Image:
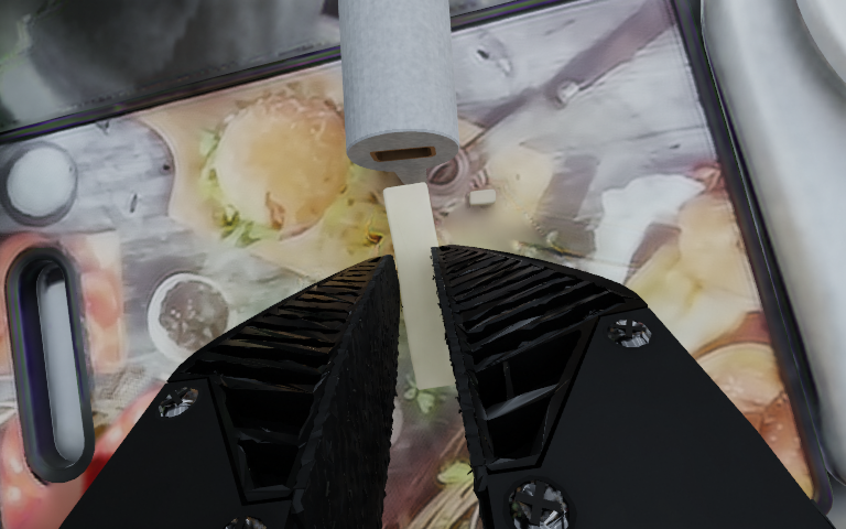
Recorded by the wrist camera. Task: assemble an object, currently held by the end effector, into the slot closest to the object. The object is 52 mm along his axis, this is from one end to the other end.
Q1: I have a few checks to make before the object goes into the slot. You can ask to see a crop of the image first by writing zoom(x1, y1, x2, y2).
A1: zoom(250, 70, 500, 320)
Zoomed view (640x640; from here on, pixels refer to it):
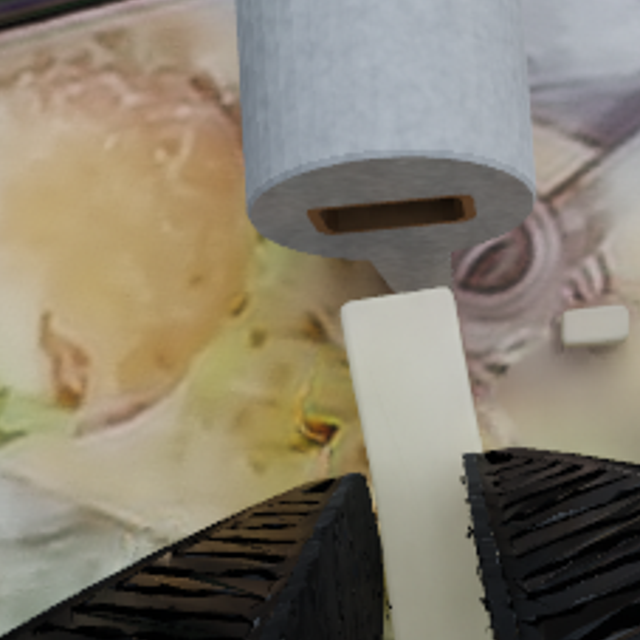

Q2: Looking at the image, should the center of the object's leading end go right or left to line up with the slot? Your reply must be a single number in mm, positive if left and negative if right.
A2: -0.2

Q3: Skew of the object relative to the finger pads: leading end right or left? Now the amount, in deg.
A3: 0°

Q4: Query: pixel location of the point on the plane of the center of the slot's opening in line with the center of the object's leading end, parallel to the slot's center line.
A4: (390, 208)

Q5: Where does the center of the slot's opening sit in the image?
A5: (393, 215)

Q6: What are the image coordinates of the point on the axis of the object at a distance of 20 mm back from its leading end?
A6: (428, 491)

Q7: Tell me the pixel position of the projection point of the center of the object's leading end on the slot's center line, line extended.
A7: (398, 300)

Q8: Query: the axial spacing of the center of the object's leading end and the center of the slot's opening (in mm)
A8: 9.0 mm

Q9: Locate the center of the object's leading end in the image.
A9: (396, 295)

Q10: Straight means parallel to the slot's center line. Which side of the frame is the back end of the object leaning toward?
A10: Right

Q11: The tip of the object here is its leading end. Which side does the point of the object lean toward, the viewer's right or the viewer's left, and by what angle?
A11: The viewer's left, 6°
